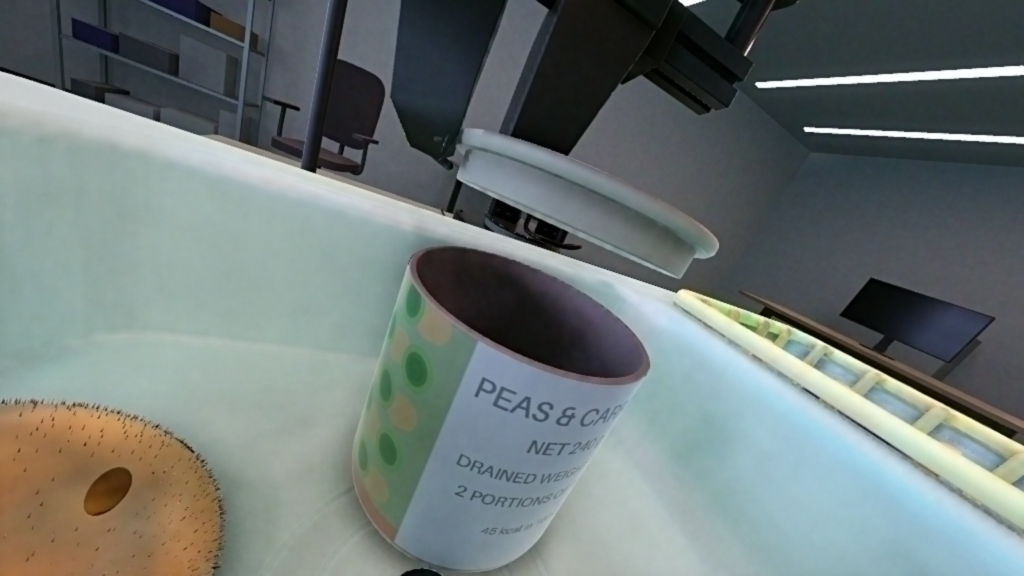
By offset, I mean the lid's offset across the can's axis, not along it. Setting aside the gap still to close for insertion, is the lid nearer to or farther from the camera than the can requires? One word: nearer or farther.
farther
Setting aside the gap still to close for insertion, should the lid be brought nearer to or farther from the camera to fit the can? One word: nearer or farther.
nearer
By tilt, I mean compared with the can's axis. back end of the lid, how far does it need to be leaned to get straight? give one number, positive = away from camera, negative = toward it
-6°
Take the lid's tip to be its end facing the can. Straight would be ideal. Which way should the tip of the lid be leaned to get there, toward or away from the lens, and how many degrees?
Away from the lens, 6°
